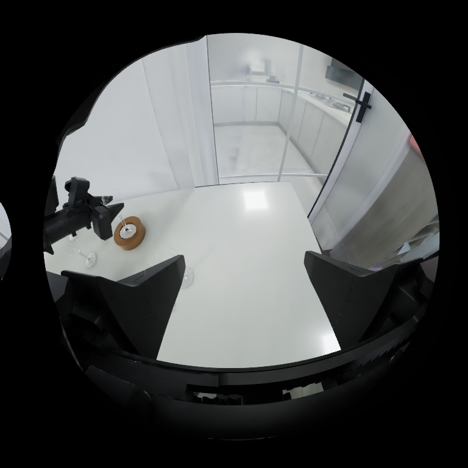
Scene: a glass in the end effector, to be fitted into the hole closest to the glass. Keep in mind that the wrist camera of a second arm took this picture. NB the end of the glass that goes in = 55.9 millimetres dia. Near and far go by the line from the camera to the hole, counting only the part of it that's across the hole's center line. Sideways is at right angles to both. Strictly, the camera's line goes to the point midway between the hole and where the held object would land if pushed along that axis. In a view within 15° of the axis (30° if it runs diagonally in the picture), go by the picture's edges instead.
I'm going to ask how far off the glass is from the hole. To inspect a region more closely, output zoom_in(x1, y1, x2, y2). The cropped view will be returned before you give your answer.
zoom_in(70, 160, 170, 260)
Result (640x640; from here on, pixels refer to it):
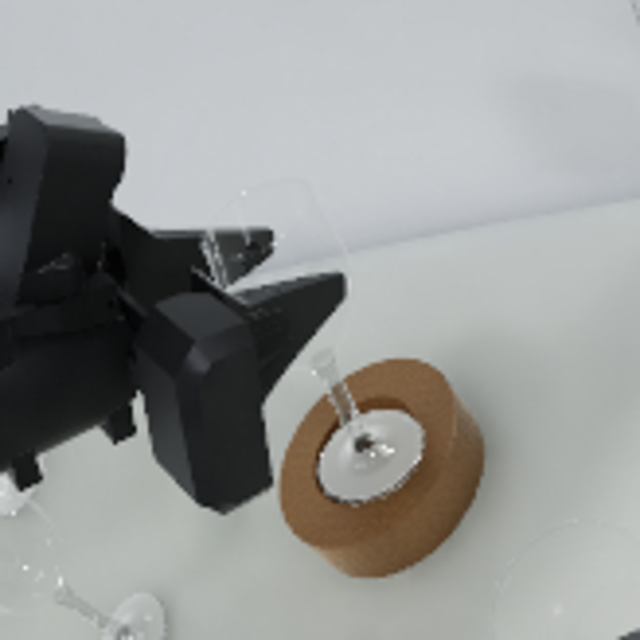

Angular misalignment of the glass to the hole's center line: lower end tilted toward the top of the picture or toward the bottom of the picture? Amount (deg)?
down, 11°

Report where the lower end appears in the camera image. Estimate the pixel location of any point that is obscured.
(371, 457)

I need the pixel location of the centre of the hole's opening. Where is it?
(363, 448)

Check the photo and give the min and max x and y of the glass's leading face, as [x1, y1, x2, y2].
[320, 412, 425, 506]

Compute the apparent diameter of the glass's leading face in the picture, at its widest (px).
116 px

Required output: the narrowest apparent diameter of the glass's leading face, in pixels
79 px

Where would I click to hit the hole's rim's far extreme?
(336, 419)

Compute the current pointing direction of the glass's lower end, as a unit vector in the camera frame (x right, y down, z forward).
[-0.10, 0.63, 0.77]

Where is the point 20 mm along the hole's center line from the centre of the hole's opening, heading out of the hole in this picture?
(342, 425)

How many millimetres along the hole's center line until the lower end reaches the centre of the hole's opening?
Hard to tell from this far: about 0 to 52 mm. A closer look would settle it.

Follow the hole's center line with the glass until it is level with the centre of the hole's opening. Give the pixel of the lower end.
(377, 463)
